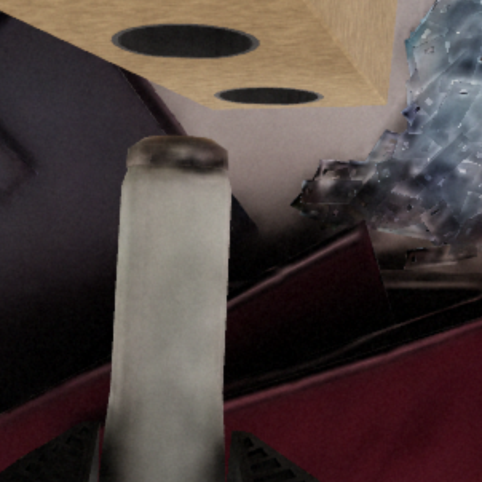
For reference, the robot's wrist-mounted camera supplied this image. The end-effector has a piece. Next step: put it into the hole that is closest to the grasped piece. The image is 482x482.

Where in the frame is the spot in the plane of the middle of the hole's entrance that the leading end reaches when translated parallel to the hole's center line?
(184, 50)
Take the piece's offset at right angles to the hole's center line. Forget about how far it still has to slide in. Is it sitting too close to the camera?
No
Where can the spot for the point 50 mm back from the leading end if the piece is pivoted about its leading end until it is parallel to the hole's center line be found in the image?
(164, 354)
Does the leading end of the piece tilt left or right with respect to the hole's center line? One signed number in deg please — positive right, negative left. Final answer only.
-0.8
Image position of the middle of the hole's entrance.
(184, 43)
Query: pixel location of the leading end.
(178, 140)
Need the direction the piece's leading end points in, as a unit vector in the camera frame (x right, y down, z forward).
[0.04, -0.99, -0.12]
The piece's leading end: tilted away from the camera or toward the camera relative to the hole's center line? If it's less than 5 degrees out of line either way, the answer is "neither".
neither
